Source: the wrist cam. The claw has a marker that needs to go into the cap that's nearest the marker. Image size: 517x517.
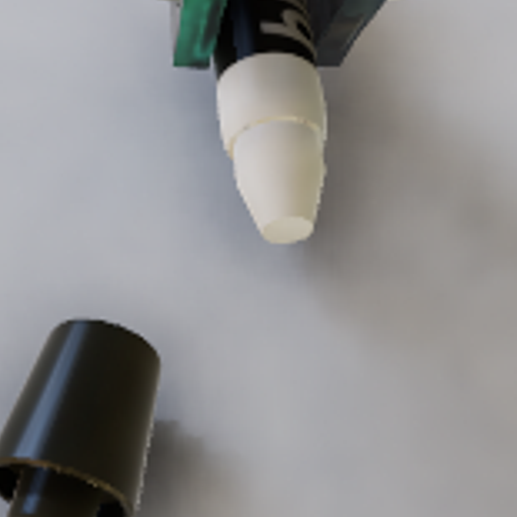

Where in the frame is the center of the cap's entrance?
(104, 352)
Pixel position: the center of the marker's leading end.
(287, 230)
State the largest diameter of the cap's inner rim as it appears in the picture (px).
107
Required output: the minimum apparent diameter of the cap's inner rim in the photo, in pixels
54
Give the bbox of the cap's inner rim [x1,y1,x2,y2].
[54, 321, 157, 381]
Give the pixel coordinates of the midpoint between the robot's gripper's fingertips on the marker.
(251, 18)
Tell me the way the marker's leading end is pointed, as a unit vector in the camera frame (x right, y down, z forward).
[0.00, 0.81, -0.58]
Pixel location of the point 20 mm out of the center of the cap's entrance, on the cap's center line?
(139, 243)
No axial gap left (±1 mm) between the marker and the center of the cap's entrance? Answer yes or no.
No
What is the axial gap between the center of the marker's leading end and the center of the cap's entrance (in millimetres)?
28.0
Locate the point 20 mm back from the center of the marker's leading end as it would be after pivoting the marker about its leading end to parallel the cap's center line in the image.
(301, 142)
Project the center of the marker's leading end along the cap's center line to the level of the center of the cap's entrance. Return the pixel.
(259, 385)
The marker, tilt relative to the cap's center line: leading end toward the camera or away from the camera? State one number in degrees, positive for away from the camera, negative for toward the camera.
9
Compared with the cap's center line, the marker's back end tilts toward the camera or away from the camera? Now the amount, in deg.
9° toward
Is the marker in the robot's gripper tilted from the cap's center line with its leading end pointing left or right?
Right
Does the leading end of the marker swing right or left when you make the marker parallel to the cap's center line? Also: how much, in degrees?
15° left
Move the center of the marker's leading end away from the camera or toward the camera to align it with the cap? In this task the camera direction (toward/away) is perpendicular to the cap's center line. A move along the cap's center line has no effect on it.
Away
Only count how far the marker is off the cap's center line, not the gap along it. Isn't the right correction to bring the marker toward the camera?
No
